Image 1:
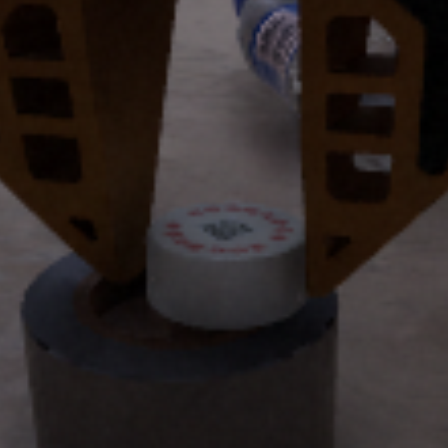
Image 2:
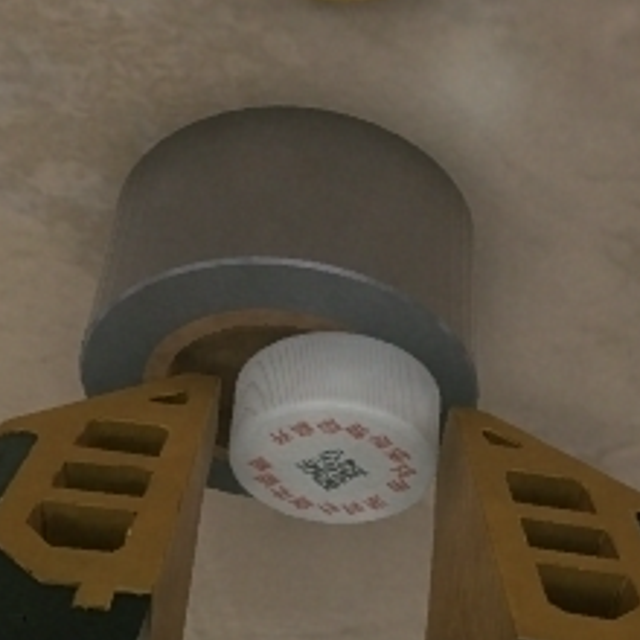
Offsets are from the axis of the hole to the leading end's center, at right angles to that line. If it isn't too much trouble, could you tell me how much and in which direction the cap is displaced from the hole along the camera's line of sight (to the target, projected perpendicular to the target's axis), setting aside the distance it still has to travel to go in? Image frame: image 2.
2 mm toward the camera
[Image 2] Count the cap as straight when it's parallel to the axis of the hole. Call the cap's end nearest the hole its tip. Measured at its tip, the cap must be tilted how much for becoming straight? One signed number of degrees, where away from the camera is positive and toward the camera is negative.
-2°
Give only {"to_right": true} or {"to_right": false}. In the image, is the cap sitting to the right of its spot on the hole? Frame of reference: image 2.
{"to_right": true}
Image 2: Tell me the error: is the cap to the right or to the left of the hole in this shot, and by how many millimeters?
To the right, 9 millimeters
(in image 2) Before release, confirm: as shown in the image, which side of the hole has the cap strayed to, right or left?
Right
